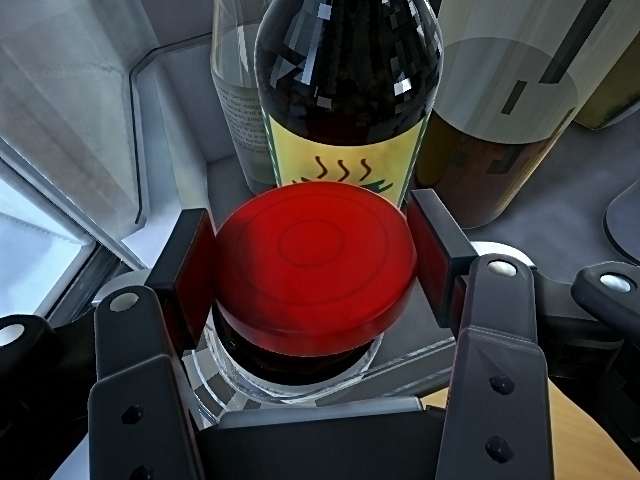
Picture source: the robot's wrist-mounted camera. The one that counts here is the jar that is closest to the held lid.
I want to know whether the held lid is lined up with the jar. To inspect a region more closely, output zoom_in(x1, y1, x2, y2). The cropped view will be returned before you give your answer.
zoom_in(110, 60, 490, 440)
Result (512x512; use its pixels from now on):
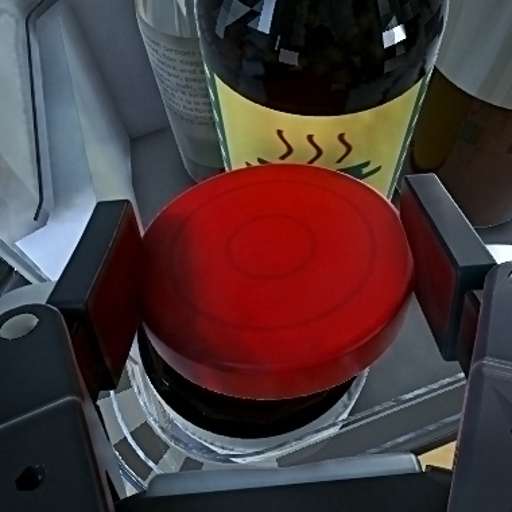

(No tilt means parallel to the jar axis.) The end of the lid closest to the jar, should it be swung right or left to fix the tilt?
It should be swung left.

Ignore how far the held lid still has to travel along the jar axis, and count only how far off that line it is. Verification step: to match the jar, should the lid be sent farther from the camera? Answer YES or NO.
NO

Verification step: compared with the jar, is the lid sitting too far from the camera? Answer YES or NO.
YES

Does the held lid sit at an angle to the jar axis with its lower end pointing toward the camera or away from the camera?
toward

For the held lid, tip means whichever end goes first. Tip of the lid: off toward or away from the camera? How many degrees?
Toward, 18°

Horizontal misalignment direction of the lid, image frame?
right

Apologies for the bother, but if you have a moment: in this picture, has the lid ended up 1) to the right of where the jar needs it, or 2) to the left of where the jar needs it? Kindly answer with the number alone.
1
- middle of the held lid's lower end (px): (275, 277)
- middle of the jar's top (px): (251, 305)
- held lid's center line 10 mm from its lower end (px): (271, 248)
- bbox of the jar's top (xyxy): [142, 212, 360, 418]
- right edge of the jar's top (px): (360, 291)
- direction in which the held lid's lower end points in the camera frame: [0.08, 0.70, 0.71]
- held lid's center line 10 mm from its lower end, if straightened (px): (274, 259)
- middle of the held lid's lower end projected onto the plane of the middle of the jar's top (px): (276, 297)
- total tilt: 19°
